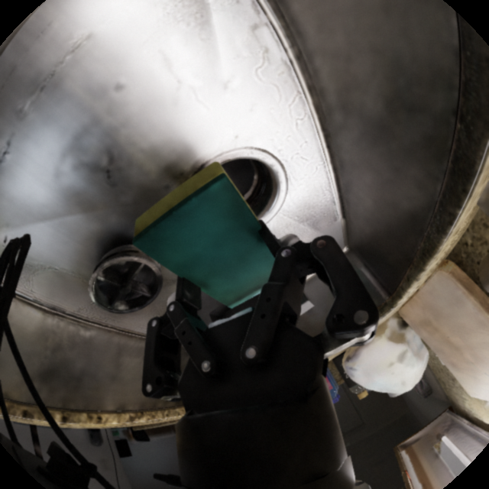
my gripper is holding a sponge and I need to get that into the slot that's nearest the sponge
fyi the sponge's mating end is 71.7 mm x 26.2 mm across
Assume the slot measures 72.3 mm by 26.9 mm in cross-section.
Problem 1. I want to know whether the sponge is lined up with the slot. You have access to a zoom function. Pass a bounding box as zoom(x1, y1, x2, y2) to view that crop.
zoom(140, 140, 360, 360)
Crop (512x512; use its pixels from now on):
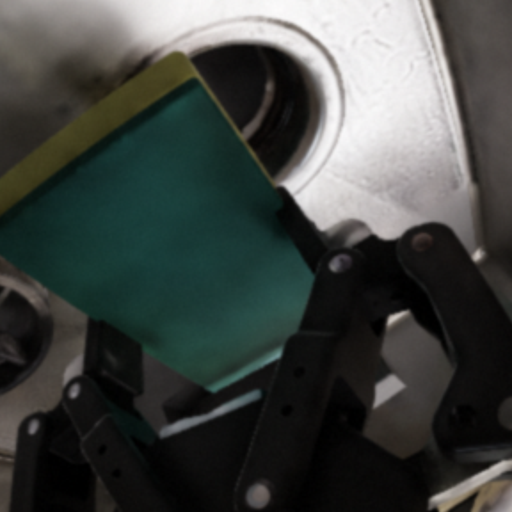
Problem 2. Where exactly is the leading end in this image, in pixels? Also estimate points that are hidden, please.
(273, 332)
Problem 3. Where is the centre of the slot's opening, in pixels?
(228, 388)
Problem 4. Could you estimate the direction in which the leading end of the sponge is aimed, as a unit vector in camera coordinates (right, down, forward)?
[0.45, 0.52, 0.73]
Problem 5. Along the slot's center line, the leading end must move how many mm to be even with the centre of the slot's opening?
6.4 mm
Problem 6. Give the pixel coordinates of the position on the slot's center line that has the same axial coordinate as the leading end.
(221, 385)
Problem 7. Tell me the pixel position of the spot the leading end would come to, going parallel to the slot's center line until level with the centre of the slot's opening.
(279, 337)
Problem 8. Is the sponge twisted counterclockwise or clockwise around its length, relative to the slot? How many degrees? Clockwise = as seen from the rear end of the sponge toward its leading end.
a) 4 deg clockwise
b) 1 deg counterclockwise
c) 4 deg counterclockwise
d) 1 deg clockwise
a
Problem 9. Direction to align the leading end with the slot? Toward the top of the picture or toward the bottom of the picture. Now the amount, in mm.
down, 31.6 mm
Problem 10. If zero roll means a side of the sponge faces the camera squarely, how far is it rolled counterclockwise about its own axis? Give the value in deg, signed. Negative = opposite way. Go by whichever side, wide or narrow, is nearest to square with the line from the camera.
-19
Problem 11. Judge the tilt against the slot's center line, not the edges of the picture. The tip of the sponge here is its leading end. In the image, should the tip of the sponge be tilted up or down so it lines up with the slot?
up
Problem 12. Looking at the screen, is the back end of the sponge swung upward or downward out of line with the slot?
upward
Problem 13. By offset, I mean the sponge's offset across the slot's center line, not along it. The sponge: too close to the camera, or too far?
Too close
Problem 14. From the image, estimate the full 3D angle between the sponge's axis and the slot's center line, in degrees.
6 deg
